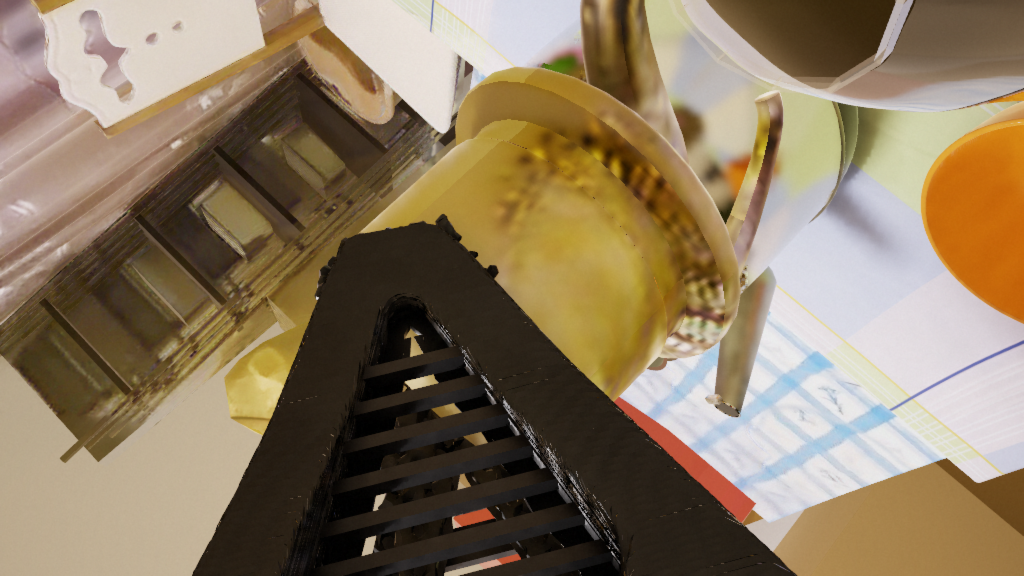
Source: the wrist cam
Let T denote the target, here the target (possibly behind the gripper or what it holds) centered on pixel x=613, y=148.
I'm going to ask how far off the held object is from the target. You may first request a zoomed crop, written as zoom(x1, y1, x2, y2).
zoom(360, 0, 790, 430)
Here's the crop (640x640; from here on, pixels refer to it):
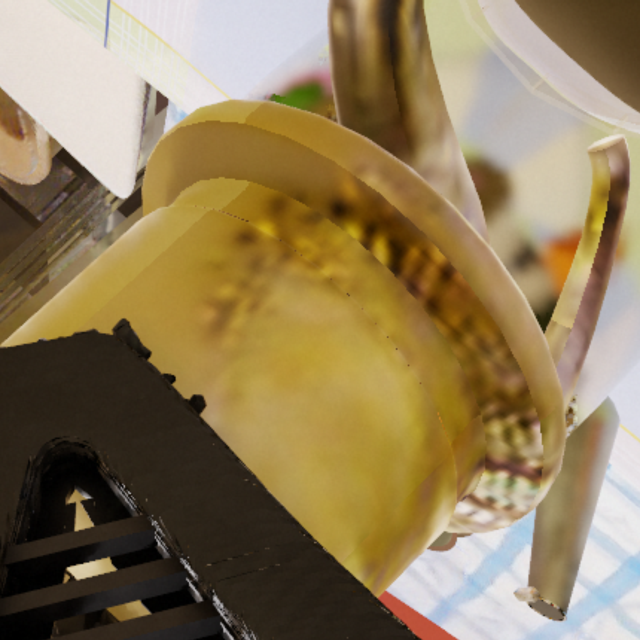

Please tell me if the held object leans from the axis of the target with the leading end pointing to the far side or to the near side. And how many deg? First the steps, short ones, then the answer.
If it were straight, the held object would be seen about 62° from end-on
It's seen about 60° from end-on
Its back end leans 62 - 60 = 2° to the near side, so its leading end points to the far side
=> 2 degrees to the far side

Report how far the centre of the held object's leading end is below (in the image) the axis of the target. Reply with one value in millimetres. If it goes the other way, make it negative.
6.8
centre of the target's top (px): (376, 220)
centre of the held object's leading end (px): (356, 313)
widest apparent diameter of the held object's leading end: 508 px
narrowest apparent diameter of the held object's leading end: 258 px
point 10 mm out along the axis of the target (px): (326, 267)
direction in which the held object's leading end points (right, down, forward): [0.67, -0.64, 0.37]
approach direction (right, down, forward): [0.68, -0.65, 0.35]
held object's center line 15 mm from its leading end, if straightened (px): (276, 390)
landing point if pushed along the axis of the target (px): (412, 260)
